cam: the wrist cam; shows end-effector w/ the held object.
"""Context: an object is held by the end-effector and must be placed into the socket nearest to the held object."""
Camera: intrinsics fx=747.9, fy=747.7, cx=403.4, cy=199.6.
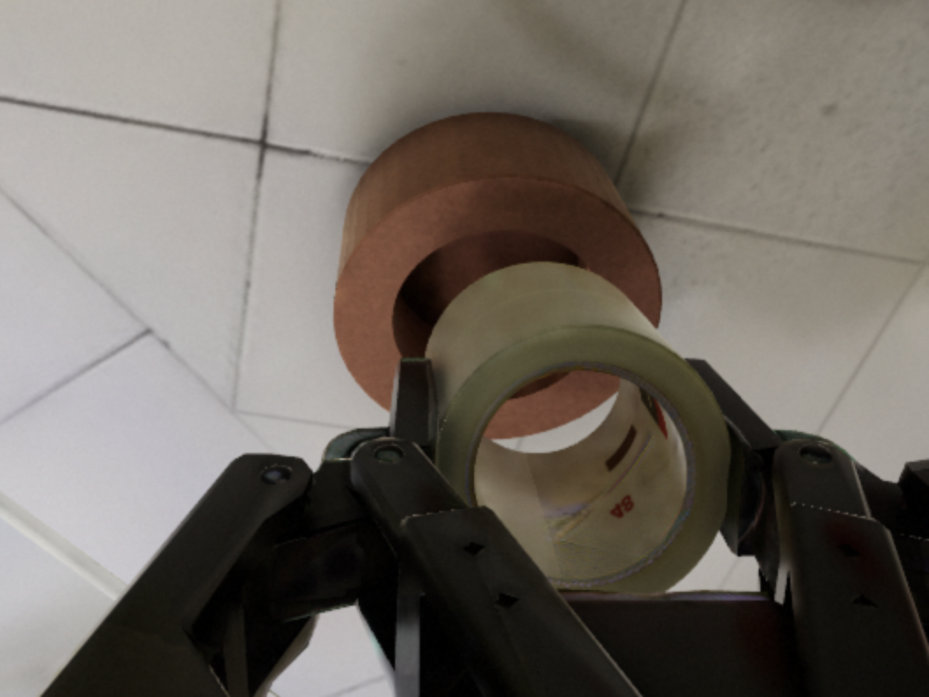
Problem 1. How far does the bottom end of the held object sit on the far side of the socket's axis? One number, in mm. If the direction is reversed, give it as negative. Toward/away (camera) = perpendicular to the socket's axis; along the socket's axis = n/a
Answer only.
0
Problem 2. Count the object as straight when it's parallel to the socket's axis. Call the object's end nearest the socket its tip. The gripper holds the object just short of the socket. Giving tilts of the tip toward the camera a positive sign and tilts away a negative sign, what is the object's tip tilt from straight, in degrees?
-20°
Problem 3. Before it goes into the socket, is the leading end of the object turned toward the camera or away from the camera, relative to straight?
away
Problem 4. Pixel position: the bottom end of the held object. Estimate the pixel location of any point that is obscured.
(539, 375)
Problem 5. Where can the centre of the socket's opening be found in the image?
(497, 321)
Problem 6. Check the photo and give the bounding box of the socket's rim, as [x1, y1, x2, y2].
[392, 230, 602, 401]
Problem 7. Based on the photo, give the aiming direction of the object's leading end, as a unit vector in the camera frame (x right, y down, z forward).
[0.02, -0.14, 0.99]
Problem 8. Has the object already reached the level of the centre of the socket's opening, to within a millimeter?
no
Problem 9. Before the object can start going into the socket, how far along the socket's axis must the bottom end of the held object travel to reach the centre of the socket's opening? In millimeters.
24 mm
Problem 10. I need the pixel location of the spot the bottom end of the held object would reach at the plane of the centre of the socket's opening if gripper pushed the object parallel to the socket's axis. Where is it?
(524, 315)
